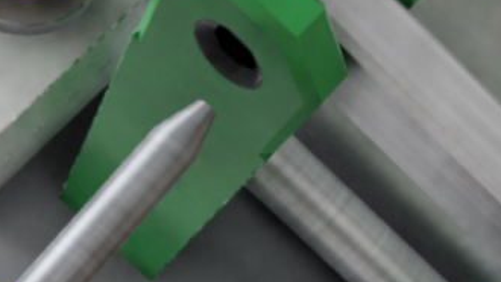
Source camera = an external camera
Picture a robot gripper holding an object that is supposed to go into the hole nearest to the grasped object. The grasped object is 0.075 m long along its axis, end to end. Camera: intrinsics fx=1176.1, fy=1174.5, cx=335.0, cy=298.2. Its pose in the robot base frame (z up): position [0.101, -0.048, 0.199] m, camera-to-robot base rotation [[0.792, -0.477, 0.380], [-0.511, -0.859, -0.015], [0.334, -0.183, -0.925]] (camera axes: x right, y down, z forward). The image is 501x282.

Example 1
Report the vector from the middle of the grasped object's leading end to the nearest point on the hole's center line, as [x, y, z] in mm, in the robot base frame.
[-0.8, 2.6, -0.8]
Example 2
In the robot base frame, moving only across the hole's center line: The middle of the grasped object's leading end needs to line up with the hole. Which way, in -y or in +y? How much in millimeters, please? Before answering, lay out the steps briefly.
Move down in the image ≈ -2.6 mm, along [0.29, -0.95, -0.08]
Move away from the camera ≈ 1.0 mm, along [-0.02, 0.08, -1.00]
y: -2.6 × -0.95 + 1.0 × 0.08 = 2.6 mm
Answer: +y, 2.6 mm
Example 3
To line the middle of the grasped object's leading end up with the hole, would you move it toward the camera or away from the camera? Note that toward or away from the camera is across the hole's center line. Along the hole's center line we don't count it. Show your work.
Leading end at (206, 108), hole at (228, 55)
Gap along the axis ≈ 7.4 mm
Pushed straight in, it lands at (246, 68)
Its miss has a component of 3.7 px toward the camera
Scale that way ≈ 3.71 px/mm
Offset = 3.7 / 3.71 = 1.0 mm
Answer: away
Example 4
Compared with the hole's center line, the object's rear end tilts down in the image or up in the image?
down
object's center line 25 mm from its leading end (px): (67, 266)
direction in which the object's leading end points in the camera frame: [0.57, -0.75, 0.34]
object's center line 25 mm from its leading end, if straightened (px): (58, 257)
